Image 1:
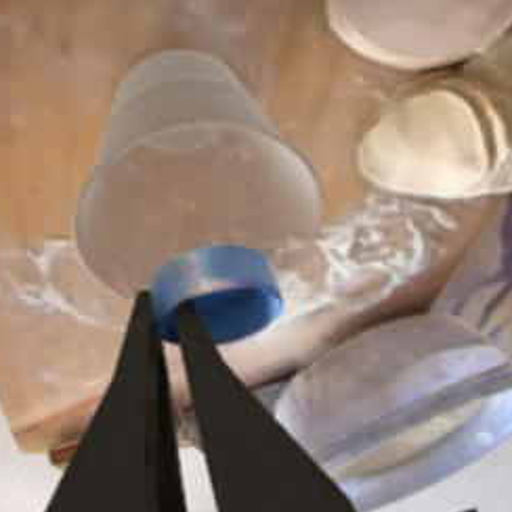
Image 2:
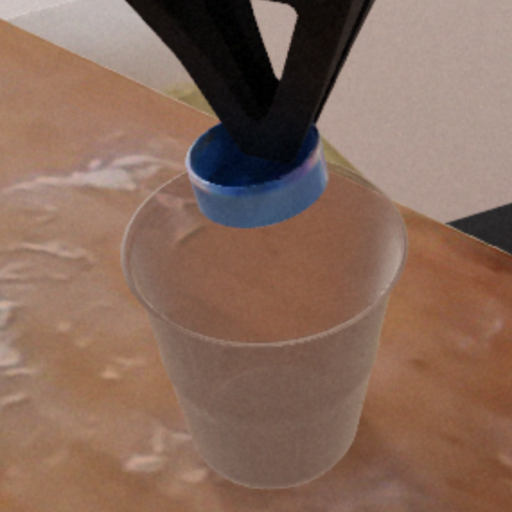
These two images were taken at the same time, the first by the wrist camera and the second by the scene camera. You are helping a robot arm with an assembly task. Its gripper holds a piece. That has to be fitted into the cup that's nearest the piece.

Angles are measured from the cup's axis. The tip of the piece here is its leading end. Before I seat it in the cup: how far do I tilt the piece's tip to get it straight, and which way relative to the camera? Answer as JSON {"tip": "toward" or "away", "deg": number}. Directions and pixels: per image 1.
{"tip": "away", "deg": 10.4}
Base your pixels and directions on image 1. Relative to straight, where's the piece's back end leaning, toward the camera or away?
It's leaning away from the camera.
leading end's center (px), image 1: (211, 278)
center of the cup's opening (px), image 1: (201, 232)
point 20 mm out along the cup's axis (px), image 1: (211, 285)
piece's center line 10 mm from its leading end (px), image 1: (218, 312)
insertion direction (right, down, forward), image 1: [-0.19, -0.76, 0.62]
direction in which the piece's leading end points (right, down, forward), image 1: [-0.20, -0.86, 0.47]
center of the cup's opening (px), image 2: (266, 239)
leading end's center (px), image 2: (263, 188)
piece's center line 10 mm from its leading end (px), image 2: (254, 156)
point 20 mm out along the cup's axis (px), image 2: (263, 180)
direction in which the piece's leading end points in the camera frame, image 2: [0.14, 0.81, 0.58]
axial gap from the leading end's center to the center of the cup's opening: 18 mm
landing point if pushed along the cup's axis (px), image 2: (265, 240)
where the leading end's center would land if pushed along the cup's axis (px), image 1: (202, 231)
